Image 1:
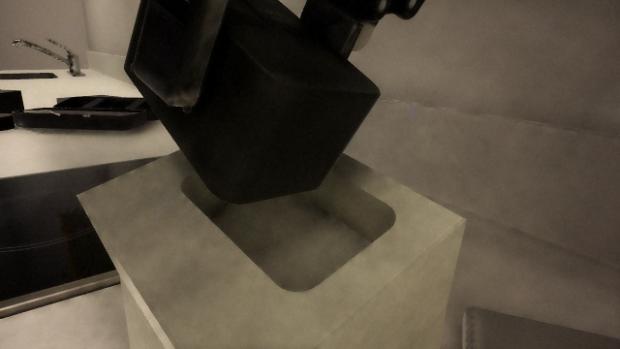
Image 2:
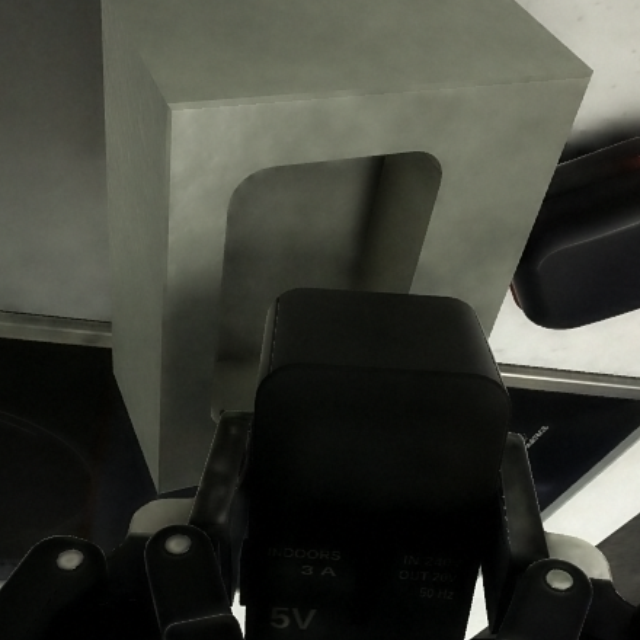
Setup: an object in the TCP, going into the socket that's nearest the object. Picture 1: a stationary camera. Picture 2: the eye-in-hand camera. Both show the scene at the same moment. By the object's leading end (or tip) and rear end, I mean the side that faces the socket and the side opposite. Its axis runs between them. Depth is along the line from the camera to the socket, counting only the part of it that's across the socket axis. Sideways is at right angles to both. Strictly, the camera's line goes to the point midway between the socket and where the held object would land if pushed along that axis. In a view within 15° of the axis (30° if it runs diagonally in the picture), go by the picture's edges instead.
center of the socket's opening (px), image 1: [280, 198]
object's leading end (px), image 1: [223, 125]
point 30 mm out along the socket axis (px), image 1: [270, 126]
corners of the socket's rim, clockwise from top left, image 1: [172, 183], [271, 135], [407, 215], [295, 302]
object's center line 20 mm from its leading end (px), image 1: [244, 77]
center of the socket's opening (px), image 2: [317, 304]
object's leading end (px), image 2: [360, 439]
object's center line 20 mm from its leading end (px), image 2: [363, 484]
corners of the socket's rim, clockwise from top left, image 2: [230, 170], [450, 147], [378, 398], [208, 433]
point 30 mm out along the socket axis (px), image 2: [370, 394]
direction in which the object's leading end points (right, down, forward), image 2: [0.03, -0.51, 0.86]
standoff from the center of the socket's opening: 24 mm
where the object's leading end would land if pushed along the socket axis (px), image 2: [321, 371]
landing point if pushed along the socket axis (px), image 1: [235, 177]

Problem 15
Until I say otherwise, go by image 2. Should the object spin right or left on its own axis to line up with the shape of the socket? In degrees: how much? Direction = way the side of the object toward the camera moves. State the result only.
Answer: 0.6 degrees right

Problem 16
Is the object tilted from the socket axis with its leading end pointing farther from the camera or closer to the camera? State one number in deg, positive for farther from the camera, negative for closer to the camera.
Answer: 29.0

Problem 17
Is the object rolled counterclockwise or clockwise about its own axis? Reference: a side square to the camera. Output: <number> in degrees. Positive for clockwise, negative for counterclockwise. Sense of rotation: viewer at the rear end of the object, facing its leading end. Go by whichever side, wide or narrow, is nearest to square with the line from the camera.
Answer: 9.3

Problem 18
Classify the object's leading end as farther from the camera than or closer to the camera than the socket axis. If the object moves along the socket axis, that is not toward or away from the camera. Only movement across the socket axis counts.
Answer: farther

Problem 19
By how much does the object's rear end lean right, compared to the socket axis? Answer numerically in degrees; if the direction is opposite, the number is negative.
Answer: -11.6

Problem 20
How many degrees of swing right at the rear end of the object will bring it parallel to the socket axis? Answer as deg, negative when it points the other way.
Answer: 11.6
